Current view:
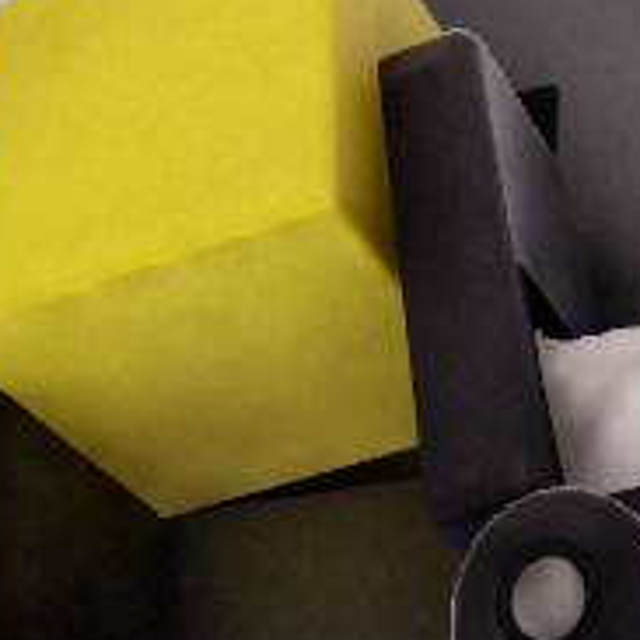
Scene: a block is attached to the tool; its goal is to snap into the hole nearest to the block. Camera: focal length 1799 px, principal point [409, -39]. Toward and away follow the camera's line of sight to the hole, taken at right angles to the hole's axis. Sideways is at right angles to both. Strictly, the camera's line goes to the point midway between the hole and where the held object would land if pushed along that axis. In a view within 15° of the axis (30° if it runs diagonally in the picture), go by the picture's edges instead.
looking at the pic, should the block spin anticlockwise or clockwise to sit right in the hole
clockwise

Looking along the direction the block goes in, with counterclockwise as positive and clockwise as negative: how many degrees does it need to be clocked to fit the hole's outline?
-7°

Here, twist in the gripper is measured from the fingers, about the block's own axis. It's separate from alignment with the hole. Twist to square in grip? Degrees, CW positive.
-5°

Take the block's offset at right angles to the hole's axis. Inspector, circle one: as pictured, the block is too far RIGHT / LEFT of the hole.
Left
